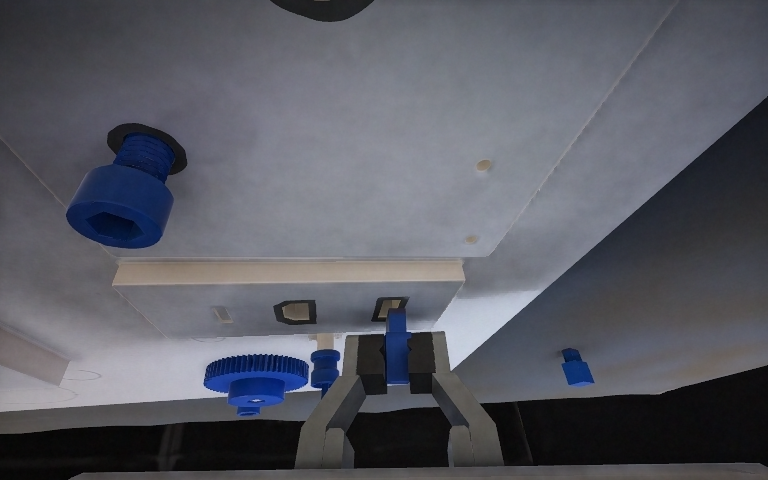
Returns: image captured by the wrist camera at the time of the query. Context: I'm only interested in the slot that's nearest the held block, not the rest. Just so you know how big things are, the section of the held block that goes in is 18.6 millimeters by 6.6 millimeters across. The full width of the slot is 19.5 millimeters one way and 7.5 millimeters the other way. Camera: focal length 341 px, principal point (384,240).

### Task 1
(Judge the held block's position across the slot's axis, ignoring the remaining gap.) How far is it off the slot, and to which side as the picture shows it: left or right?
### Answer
2 mm to the right
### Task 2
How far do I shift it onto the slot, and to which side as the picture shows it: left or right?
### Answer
2 mm to the left
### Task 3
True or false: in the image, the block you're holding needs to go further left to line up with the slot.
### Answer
True
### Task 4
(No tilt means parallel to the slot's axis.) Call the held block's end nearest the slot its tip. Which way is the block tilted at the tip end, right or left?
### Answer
Right
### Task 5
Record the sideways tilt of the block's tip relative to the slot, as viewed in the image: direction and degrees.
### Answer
Right, 4.5°
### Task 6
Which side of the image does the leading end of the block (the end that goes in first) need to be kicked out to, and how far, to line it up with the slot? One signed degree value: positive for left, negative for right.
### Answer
4.5°
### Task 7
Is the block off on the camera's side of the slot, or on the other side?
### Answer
the other side
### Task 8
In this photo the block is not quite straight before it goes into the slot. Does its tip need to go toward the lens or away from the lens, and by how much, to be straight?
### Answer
Away from the lens, 5.2°
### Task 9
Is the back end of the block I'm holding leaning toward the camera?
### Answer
No.
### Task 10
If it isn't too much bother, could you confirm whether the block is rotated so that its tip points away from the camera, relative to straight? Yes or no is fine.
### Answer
No
